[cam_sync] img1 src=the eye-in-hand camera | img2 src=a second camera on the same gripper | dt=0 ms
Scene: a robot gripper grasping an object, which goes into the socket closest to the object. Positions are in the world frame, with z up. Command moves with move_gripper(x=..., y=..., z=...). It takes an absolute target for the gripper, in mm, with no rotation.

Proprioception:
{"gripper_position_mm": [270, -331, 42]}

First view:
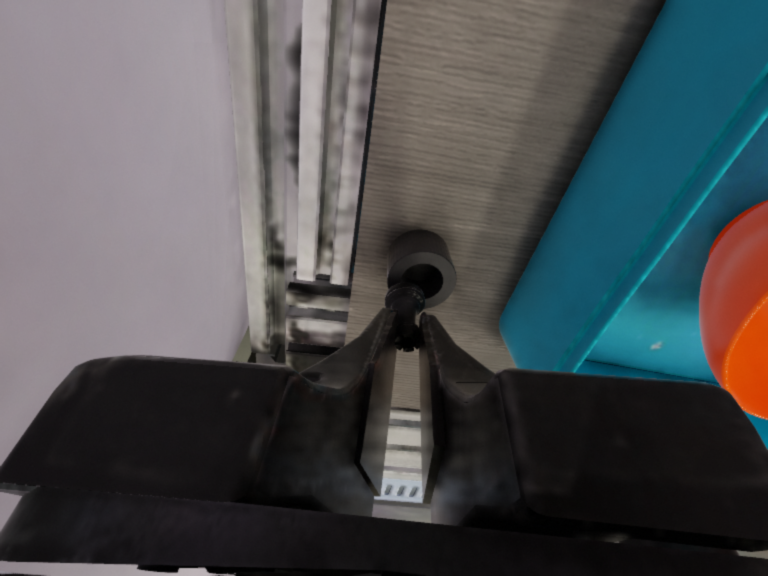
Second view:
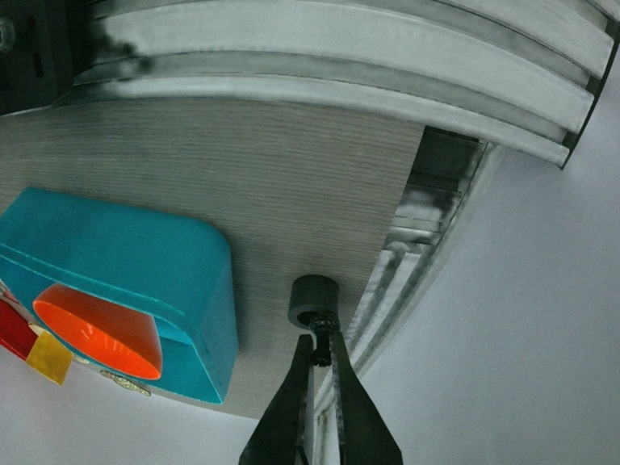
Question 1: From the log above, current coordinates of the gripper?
[270, -331, 42]
